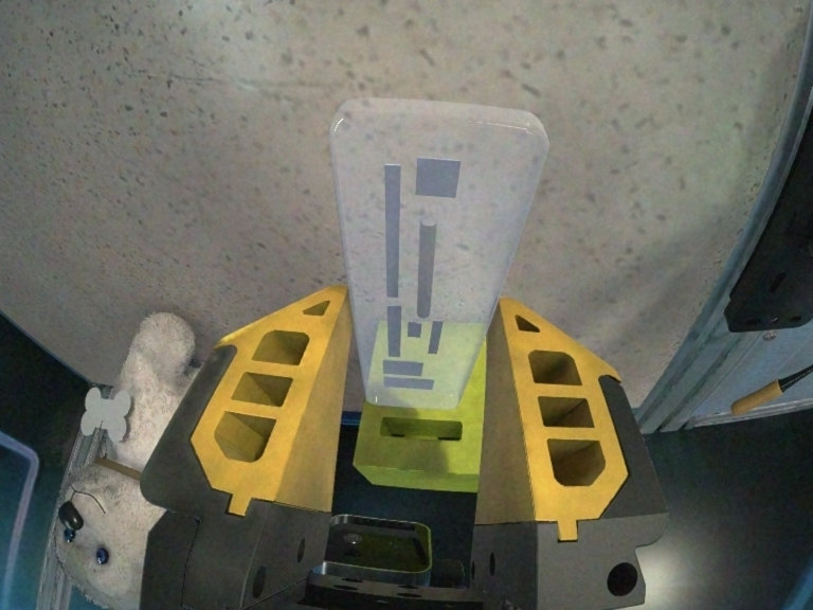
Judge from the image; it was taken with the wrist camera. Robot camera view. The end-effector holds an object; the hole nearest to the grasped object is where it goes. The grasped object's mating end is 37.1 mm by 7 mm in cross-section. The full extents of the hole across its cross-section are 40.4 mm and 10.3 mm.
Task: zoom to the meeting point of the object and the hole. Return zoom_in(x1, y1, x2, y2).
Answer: zoom_in(200, 70, 650, 520)
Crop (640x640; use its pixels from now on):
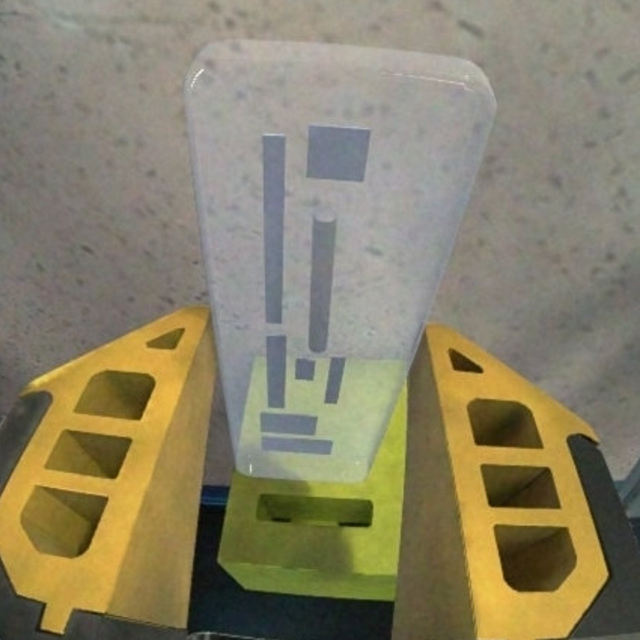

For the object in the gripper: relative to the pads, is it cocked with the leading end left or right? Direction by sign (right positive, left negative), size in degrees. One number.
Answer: -0.3

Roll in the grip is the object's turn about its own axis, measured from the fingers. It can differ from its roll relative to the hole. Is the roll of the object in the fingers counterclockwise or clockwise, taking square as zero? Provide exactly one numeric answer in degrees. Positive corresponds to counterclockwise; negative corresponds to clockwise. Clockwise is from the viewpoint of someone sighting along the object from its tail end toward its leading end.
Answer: 1.6

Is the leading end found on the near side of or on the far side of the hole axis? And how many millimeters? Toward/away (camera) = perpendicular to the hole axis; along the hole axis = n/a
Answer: 0.2 mm to the near side

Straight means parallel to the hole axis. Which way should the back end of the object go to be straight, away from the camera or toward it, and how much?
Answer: Away from the camera, 3.7 degrees.

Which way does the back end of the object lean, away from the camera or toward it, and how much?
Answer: Toward the camera, 3.7 degrees.

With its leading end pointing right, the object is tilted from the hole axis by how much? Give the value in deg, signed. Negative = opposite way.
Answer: -7.6

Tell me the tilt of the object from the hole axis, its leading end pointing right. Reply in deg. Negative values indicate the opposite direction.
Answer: -7.6

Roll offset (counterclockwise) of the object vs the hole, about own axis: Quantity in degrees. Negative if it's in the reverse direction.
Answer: 2.8

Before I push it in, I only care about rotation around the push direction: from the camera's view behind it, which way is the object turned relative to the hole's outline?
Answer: Counterclockwise
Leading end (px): (301, 470)
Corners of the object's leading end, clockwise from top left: (244, 455), (360, 463), (360, 485), (241, 477)
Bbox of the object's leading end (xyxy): [241, 455, 360, 485]
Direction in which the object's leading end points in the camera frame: [-0.02, 0.57, 0.82]
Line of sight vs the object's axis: 21.2 degrees
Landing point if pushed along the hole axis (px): (313, 511)
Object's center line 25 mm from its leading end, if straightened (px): (291, 432)
